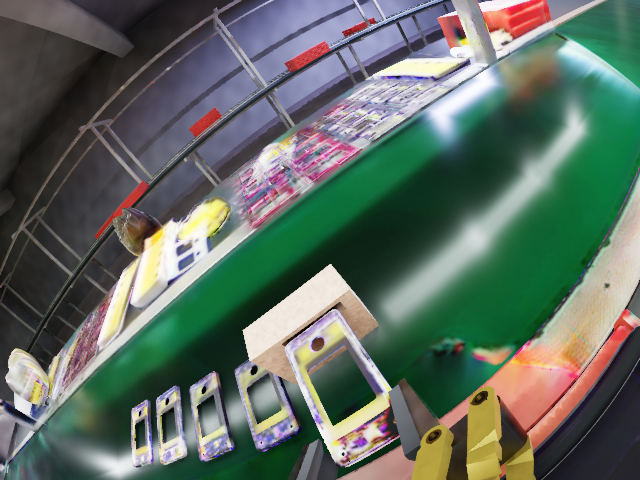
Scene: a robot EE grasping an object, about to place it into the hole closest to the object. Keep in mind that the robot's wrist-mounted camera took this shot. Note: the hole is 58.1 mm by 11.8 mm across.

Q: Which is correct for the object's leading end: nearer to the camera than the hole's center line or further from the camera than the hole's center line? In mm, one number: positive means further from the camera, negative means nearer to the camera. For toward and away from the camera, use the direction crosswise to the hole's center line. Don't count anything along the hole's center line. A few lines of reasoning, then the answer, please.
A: Leading end at (310,328), hole at (313,326)
Gap along the axis ≈ 2.9 mm
Pushed straight in, it lands at (309,326)
Its miss has a component of 2.3 px nearer to the camera
Scale that way ≈ 0.82 px/mm
Offset = 2.3 / 0.82 = 2.8 mm
=> -2.8
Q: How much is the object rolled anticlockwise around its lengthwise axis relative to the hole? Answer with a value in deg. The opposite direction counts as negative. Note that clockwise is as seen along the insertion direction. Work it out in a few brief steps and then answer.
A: Across its leading end, its midline runs from (286,347) to (336,309)
Matched to the hole, that would run from (286,346) to (336,309)
So it's rolled about 2° anticlockwise
=> 2
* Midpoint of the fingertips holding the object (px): (363,425)
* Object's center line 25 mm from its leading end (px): (323,353)
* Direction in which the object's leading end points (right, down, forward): [-0.37, -0.48, 0.80]
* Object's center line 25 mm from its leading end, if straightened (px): (322,352)
